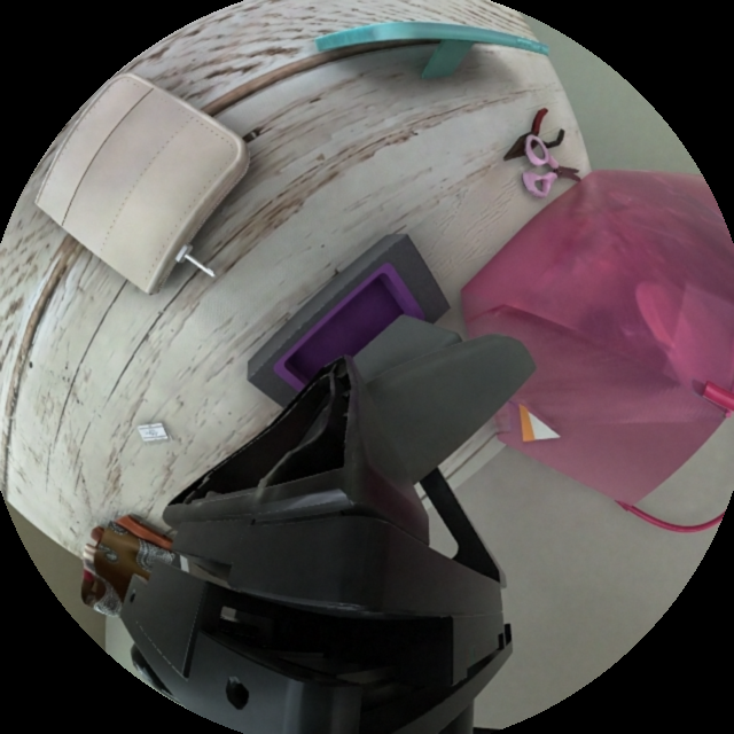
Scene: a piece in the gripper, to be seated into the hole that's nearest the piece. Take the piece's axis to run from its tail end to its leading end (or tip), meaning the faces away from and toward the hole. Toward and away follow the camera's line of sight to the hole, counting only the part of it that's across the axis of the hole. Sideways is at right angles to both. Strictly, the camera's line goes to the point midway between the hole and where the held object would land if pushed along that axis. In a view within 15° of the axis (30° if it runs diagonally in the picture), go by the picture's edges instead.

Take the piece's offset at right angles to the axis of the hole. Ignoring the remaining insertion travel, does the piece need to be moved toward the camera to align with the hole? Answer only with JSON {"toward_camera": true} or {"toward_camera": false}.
{"toward_camera": true}
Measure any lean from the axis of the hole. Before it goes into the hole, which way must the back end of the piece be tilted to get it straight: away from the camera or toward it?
The back end must be tilted 7° away from the camera.
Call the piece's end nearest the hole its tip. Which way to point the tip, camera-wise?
Toward the camera.
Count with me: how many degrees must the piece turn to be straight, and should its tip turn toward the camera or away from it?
7 degrees, toward the camera.
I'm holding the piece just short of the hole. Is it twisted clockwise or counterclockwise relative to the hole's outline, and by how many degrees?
Clockwise, 2 degrees.
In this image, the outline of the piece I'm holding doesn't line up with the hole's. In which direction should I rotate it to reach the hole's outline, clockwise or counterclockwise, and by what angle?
Counterclockwise, 2°.
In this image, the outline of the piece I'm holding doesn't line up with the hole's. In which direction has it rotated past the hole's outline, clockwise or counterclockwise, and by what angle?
Clockwise, 2°.
